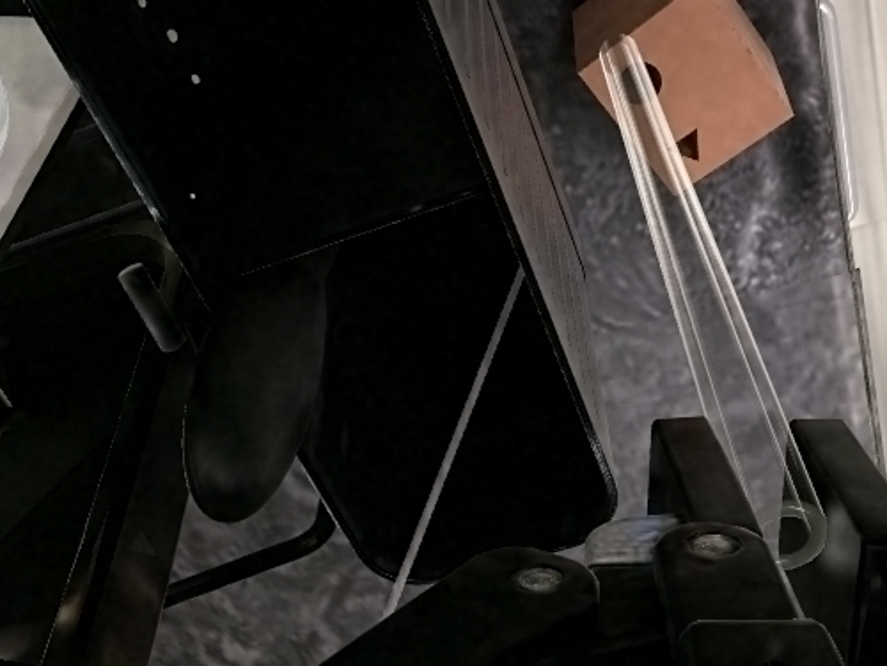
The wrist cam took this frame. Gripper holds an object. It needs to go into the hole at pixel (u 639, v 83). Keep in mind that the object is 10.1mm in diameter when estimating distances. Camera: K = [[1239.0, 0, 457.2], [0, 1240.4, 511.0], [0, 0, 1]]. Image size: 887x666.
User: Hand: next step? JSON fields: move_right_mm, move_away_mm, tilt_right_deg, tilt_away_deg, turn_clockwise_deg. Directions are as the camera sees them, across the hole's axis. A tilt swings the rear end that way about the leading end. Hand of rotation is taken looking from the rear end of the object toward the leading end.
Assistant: {"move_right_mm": 4.1, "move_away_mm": 9.1, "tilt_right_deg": -3, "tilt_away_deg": 7, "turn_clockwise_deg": 0}
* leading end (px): (618, 54)
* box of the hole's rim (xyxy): [617, 62, 661, 104]
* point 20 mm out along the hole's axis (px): (645, 117)
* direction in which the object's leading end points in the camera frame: [0.01, -0.58, 0.82]
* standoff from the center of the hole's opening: 0.8 mm
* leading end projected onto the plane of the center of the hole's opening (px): (618, 53)
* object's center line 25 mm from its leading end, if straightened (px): (625, 97)
